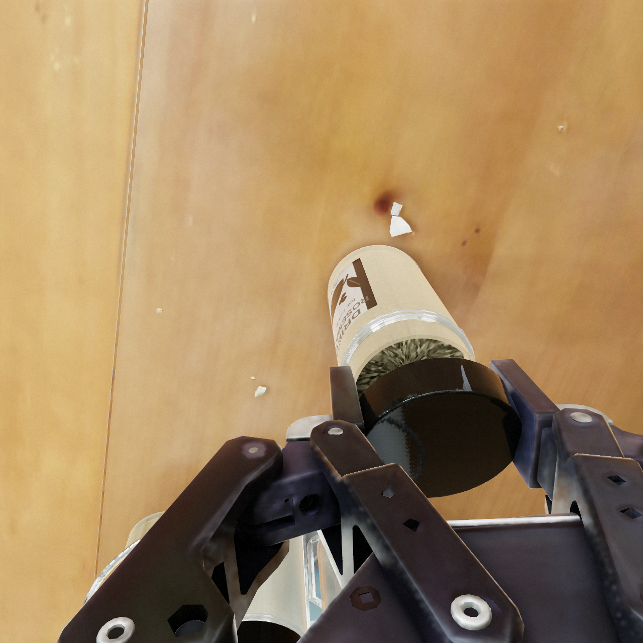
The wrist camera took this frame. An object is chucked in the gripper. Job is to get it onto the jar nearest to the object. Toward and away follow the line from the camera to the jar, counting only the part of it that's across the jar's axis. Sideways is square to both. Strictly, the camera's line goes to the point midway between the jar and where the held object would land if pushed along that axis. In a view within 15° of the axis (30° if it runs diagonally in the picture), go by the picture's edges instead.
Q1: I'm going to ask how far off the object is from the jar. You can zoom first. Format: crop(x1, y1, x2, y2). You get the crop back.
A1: crop(310, 270, 590, 550)
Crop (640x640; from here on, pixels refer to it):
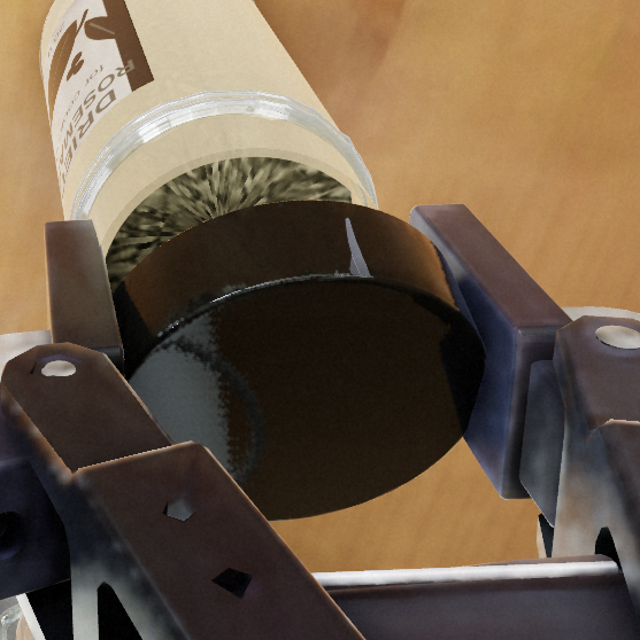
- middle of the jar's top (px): (242, 286)
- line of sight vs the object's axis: 50 degrees
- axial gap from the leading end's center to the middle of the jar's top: 7 mm
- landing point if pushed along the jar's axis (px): (262, 301)
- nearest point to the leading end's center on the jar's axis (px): (254, 316)
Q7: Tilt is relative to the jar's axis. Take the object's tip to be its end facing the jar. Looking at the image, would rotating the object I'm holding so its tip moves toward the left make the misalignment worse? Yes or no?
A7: No
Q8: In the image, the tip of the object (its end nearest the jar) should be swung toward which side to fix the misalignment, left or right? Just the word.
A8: left
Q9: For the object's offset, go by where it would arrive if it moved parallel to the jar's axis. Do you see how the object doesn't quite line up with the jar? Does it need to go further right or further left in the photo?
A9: It needs to go further left.
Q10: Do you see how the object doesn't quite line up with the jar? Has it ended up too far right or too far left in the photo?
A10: It's ended up too far right.
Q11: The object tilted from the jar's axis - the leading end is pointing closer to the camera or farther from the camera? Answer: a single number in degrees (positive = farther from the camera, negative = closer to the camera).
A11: -14
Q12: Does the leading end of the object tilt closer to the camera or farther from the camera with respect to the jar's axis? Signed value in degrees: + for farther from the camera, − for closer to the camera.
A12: -14
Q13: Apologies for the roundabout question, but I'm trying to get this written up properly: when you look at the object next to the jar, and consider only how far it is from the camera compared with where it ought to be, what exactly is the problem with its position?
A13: It's too far from the camera
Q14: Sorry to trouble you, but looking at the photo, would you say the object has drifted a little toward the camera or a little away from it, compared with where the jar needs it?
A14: away
